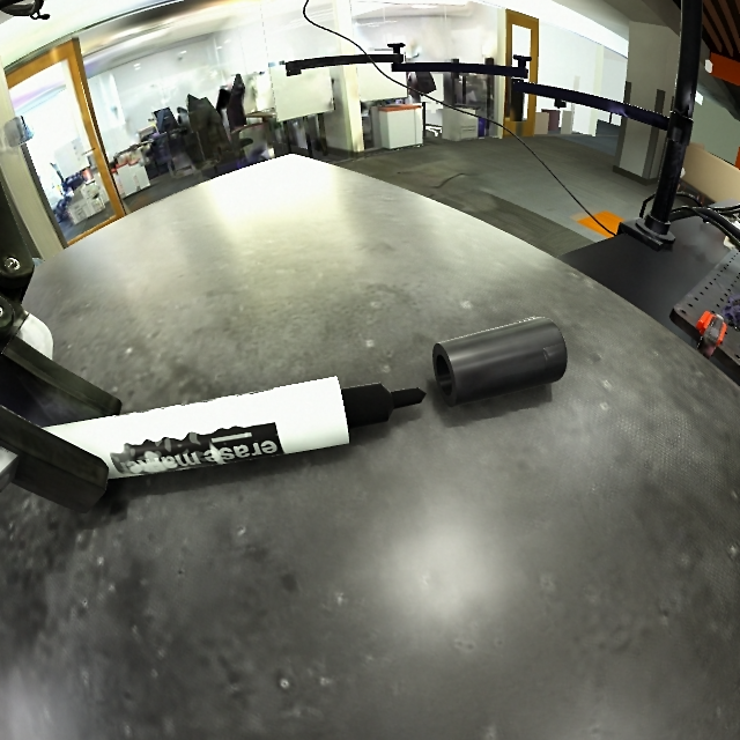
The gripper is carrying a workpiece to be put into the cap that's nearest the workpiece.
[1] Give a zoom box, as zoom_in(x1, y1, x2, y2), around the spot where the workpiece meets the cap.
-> zoom_in(320, 320, 500, 500)
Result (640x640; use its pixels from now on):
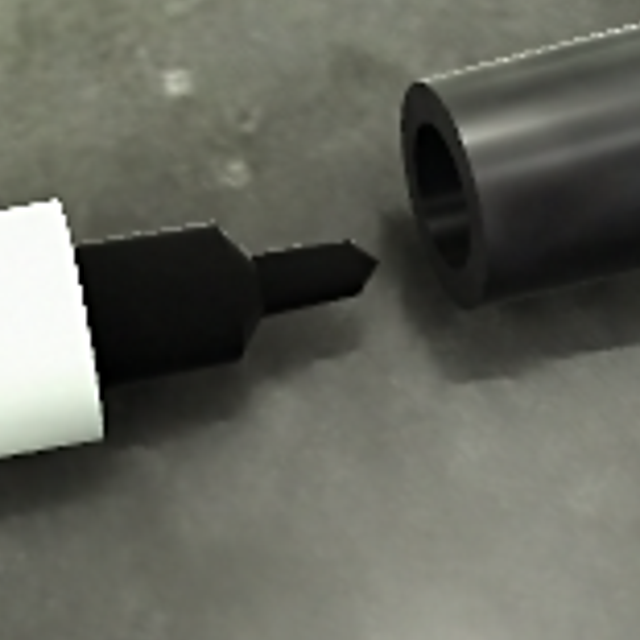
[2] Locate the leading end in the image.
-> (379, 261)
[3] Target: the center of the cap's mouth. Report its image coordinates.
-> (441, 196)
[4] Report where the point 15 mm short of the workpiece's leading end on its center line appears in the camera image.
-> (167, 303)
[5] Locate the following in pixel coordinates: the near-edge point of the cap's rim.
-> (463, 189)
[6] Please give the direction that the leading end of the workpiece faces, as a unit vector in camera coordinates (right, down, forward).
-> [0.97, -0.17, 0.15]
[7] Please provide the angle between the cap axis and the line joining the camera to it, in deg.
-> 73
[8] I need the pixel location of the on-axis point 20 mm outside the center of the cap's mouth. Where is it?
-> (157, 264)
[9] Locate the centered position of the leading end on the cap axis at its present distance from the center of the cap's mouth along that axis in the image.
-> (372, 213)
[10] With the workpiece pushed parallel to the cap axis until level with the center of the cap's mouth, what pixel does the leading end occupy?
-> (447, 244)
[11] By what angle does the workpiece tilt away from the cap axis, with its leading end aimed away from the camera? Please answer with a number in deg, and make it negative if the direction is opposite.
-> 3
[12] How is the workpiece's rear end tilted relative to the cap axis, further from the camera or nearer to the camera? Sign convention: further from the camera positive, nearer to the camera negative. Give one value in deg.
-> -3
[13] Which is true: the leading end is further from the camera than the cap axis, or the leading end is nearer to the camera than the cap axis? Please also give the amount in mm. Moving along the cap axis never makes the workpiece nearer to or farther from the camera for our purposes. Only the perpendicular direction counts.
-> 1 mm further
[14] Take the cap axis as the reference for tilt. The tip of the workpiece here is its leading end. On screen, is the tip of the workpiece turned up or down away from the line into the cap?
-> down
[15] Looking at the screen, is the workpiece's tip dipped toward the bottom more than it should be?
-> Yes
